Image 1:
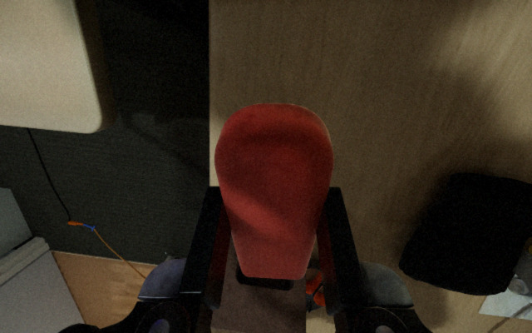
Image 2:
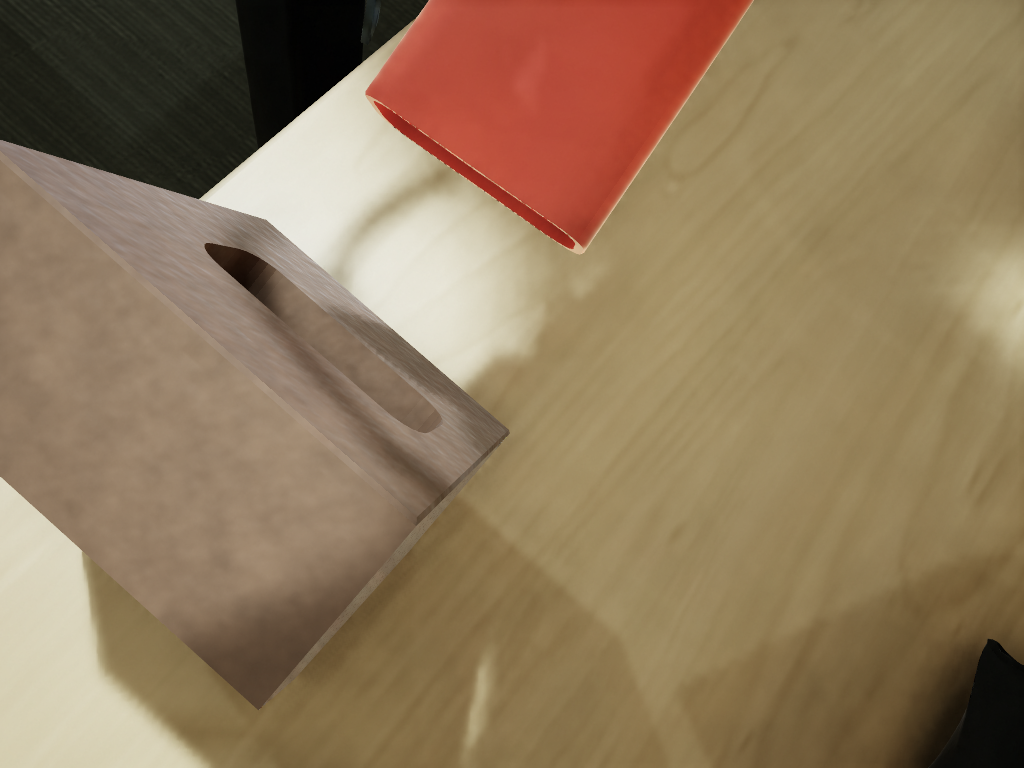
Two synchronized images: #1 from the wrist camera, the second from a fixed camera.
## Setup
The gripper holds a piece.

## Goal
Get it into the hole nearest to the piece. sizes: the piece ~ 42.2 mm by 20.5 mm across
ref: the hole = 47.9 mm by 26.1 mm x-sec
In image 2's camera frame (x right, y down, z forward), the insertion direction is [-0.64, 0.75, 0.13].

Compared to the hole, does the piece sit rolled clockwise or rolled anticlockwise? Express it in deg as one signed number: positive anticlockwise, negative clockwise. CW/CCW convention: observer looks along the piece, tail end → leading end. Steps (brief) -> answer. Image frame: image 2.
Across its leading end, its midline runs from [368, 104] to [582, 254]
Matched to the hole, that would run from [370, 107] to [582, 253]
So it's rolled about 4° anticlockwise
So: 4
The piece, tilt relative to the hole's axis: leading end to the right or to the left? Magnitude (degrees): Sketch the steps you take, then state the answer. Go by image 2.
Leading end at [475, 179]
30 mm back along its center line: [582, 25]
If it were straight, that would be at [596, 29]
The difference has a component of 14.6 px to the left
At about 6.42 px/mm, that's 14.6 / 6.42 = 2.3 mm
Its tail end leans asin(2.3 / 30) = 4° that way, so its leading end points to the right
So: right, 4°
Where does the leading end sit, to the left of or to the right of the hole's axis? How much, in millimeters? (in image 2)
right, 2.4 mm
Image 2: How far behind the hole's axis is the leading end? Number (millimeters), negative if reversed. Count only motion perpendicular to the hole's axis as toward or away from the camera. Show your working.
Leading end at [475, 179], hole at [329, 336]
Gap along the axis ≈ 36.0 mm
Pushed straight in, it lands at [338, 348]
Its miss has a component of 3.8 px toward the viewer
Scale that way ≈ 1.33 px/mm
Offset = 3.8 / 1.33 = 2.9 mm
So: -2.9
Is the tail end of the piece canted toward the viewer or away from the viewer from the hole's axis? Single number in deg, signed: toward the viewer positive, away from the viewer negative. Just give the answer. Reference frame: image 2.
-6
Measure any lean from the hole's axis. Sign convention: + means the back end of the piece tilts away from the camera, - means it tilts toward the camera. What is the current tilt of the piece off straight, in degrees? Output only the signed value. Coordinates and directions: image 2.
+6
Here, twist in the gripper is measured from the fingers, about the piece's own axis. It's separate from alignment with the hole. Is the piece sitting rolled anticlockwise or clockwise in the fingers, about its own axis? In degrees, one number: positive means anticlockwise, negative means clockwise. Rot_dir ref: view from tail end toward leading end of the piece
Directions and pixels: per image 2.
-1
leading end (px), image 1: [273, 261]
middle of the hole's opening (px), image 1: [265, 269]
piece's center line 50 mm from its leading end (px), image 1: [273, 226]
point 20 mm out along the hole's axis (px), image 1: [267, 263]
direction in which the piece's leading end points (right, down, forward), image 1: [0.02, 0.69, 0.72]
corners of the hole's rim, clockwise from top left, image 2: [188, 238], [257, 252], [450, 420], [417, 438]
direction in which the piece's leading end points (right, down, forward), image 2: [-0.57, 0.82, 0.04]
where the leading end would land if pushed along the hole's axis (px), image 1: [269, 272]
